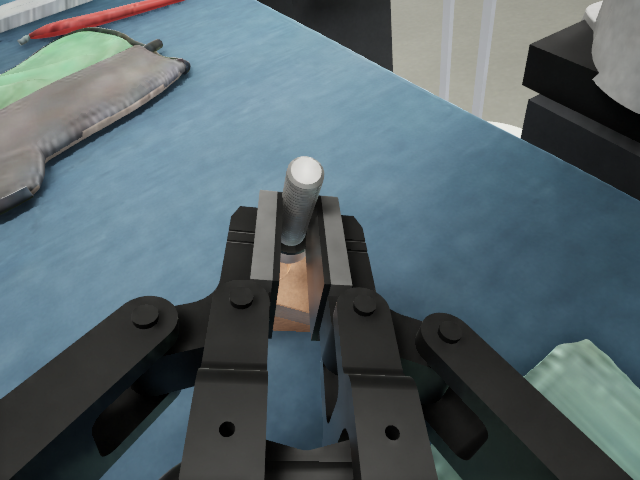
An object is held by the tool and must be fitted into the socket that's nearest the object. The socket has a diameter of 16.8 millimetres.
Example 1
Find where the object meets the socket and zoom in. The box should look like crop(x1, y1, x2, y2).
crop(200, 140, 370, 310)
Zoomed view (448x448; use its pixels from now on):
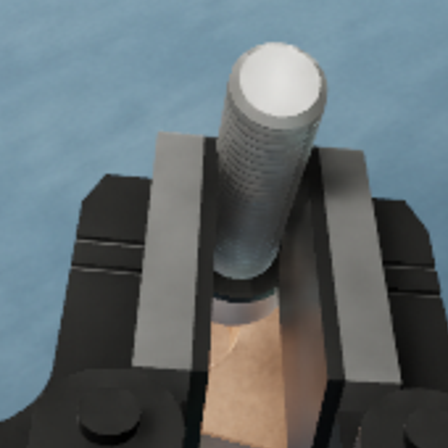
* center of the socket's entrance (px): [184, 317]
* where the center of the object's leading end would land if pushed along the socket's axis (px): [210, 322]
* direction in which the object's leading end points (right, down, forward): [-0.16, 0.38, 0.91]
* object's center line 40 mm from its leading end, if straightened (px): [289, 133]
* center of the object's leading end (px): [231, 272]
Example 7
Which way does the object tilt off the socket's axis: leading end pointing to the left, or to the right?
right
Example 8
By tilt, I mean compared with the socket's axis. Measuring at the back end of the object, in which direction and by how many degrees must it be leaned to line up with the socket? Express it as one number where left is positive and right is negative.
-3.2°
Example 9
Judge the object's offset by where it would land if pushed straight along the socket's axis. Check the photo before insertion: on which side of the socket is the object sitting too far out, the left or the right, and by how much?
The right, 3.8 mm
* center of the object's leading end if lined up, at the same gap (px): [202, 267]
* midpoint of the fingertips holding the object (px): [250, 244]
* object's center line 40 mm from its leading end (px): [268, 128]
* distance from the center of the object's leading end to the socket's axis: 3.9 mm
